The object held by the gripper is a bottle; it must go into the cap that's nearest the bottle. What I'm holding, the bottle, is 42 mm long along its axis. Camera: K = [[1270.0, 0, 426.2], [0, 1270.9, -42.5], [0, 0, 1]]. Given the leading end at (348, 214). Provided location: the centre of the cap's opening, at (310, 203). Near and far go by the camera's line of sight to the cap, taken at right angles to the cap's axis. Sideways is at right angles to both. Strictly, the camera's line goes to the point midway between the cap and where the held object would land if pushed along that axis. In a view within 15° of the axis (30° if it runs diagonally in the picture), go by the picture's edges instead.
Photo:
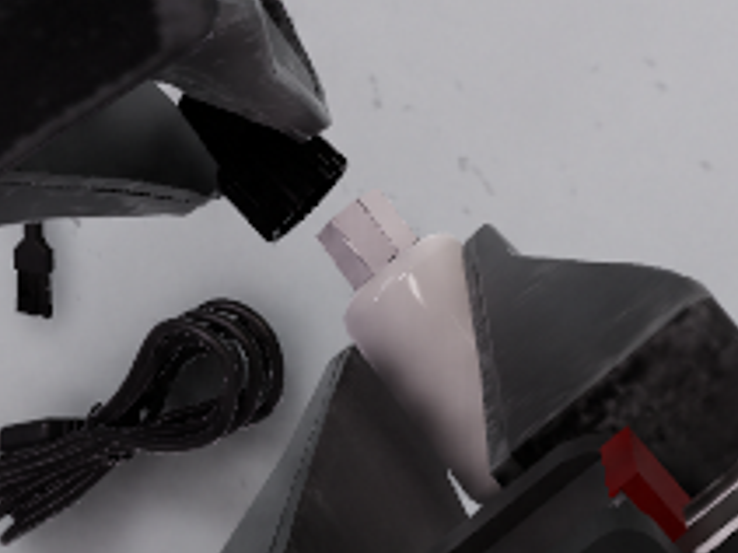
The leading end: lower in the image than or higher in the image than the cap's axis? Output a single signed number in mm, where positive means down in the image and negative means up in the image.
-2.7
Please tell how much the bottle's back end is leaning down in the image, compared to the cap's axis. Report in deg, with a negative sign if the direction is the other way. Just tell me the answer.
8
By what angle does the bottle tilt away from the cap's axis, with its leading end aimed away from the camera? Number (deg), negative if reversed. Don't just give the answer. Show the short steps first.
If it were straight, the bottle would be seen about 84° from end-on
It's seen about 79° from end-on
Its back end leans 84 - 79 = 5° towards the camera, so its leading end points away from the camera
So: 5
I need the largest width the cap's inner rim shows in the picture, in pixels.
96 px
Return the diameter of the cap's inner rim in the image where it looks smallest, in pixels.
12 px
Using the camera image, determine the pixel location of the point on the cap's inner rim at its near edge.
(305, 199)
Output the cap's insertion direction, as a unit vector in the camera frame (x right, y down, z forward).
[-0.72, -0.66, 0.19]
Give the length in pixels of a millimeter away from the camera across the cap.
0.9
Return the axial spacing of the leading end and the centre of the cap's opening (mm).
5.1 mm
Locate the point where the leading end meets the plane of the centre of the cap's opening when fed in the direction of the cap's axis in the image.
(323, 189)
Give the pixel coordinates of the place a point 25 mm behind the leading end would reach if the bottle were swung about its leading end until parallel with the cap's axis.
(477, 342)
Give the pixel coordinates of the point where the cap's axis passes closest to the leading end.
(335, 228)
